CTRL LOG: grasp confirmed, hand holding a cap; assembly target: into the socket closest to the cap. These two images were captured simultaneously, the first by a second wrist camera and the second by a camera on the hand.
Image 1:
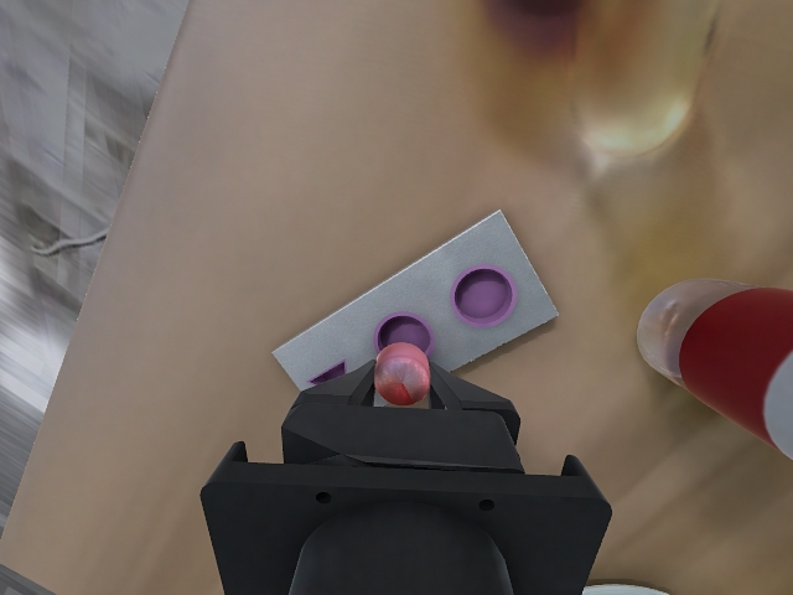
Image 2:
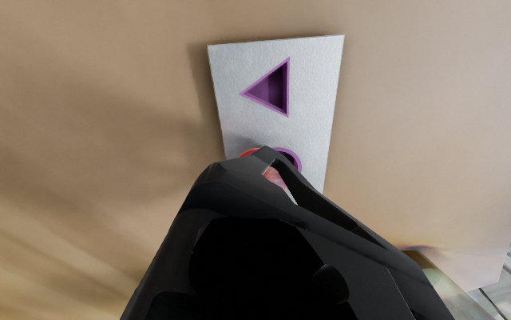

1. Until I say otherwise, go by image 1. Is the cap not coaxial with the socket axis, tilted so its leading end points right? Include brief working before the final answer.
Leading end at (402, 366)
10 mm back along its center line: (402, 376)
If it were straight, that would be at (400, 374)
The difference has a component of 1.3 px right
At about 1.76 px/mm, that's 1.3 / 1.76 = 0.7 mm
Its rear end leans asin(0.7 / 10) = 4° that way, so its leading end points left
Answer: No

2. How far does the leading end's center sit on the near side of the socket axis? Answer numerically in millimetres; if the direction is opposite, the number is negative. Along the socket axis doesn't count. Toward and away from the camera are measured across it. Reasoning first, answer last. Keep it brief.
Image 1: leading end at (402, 366), socket at (404, 341)
Image 2: leading end at (259, 169), socket at (274, 171)
Let g be the gap along the axis, d the offset away from image 1's camera, and s the offset to the right in image 1
s ≈ 1.6 mm
In image 1 it looks 14.9 mm out along the axis: 0.38 g + 0.93 d - 0.01 s = 14.9
In image 2 it looks -4.1 mm out along the axis: 0.58 g - 0.66 d + 0.47 s = -4.1
Solving: g = 6.7 mm, d = 13.3 mm
Answer: -13.3
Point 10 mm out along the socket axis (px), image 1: (402, 348)
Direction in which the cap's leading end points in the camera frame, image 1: [0.03, -0.30, 0.95]
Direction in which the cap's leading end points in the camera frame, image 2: [0.00, -0.53, 0.85]
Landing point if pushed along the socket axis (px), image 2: (258, 164)
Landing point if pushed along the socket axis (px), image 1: (403, 361)

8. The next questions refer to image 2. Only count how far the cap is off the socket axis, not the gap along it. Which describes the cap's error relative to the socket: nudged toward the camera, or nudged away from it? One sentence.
It's nudged toward the camera.

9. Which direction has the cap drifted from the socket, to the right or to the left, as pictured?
It has drifted to the left.
